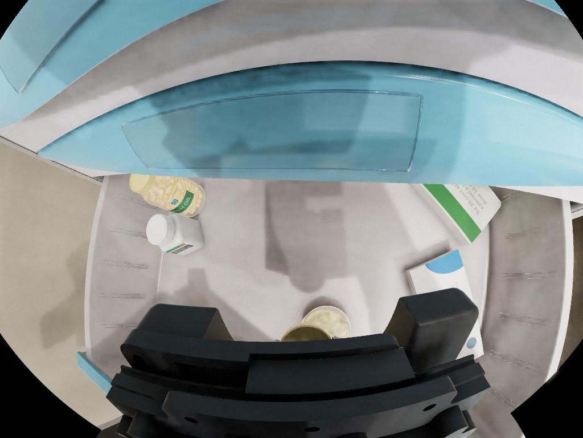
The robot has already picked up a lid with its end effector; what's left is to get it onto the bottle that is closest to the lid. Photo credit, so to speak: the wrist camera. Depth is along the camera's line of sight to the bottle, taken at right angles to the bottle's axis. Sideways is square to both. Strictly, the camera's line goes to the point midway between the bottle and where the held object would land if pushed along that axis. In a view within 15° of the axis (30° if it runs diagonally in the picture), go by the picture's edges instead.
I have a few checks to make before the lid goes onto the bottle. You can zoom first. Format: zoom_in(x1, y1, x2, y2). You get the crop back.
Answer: zoom_in(260, 280, 370, 390)
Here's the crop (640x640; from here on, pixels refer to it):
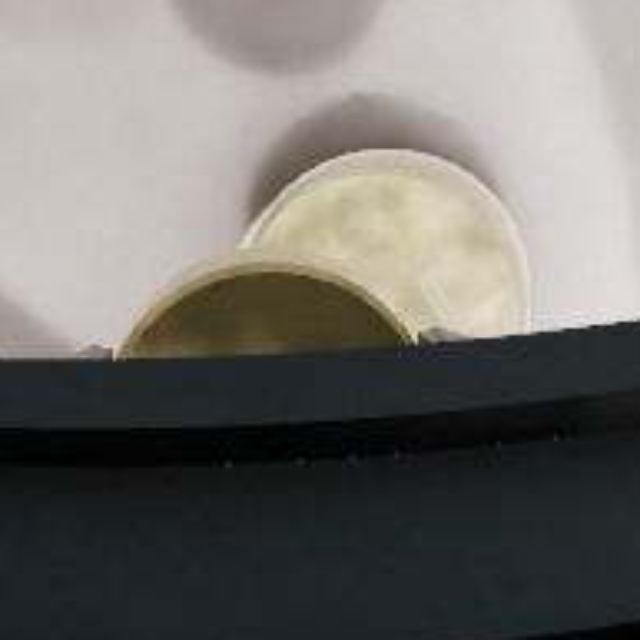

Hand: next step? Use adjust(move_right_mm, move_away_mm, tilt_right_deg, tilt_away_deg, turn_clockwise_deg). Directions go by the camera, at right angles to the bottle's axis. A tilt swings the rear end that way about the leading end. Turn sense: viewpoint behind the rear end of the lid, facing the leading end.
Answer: adjust(8.6, 0.2, -10, 6, 0)
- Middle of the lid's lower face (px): (266, 390)
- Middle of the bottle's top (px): (355, 362)
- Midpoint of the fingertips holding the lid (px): (257, 368)
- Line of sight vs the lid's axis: 17.3°
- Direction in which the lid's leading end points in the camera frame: [0.03, 0.24, 0.97]
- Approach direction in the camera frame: [0.24, 0.21, 0.95]
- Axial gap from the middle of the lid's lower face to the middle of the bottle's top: 25 mm
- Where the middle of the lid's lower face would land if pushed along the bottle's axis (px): (299, 335)
